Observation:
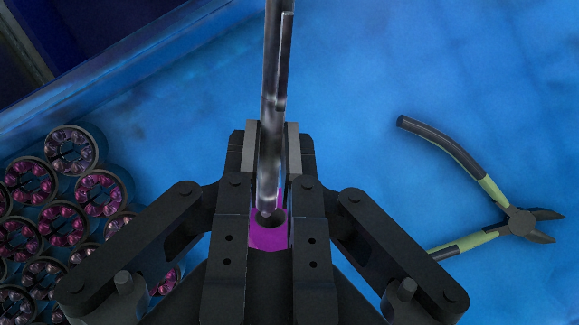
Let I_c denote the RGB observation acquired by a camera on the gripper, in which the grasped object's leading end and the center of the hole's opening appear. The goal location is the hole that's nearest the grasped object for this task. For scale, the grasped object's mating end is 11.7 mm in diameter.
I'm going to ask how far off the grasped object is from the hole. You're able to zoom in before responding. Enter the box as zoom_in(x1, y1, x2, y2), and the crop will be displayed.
zoom_in(200, 150, 320, 270)
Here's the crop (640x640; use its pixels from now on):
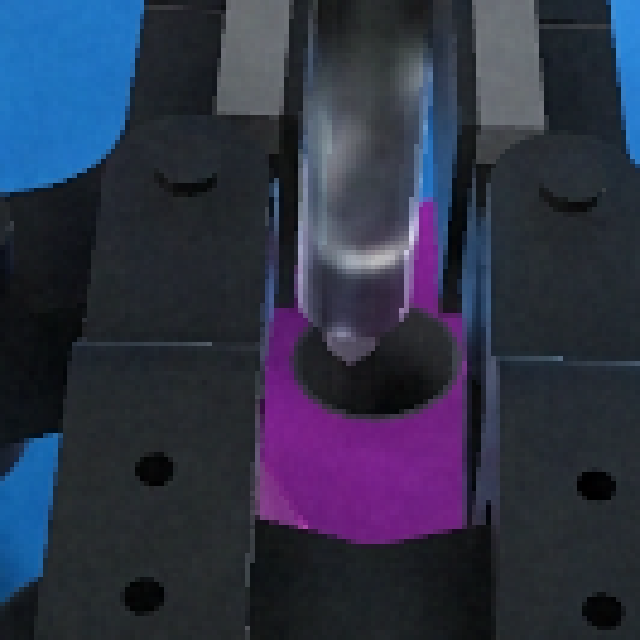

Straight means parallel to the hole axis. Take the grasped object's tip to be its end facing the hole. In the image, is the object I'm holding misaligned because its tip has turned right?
No

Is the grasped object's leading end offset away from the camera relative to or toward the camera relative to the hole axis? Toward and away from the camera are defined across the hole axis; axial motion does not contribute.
Toward

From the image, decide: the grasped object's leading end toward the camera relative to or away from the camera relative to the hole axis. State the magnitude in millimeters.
Toward, 2.1 mm

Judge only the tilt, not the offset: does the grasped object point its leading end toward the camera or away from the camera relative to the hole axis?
Away
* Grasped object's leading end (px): (349, 361)
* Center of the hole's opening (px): (376, 358)
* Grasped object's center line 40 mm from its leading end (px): (368, 84)
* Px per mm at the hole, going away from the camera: 6.5
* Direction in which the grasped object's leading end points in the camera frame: [-0.08, 0.75, 0.66]
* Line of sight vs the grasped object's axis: 41°
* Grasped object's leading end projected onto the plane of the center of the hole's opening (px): (350, 373)
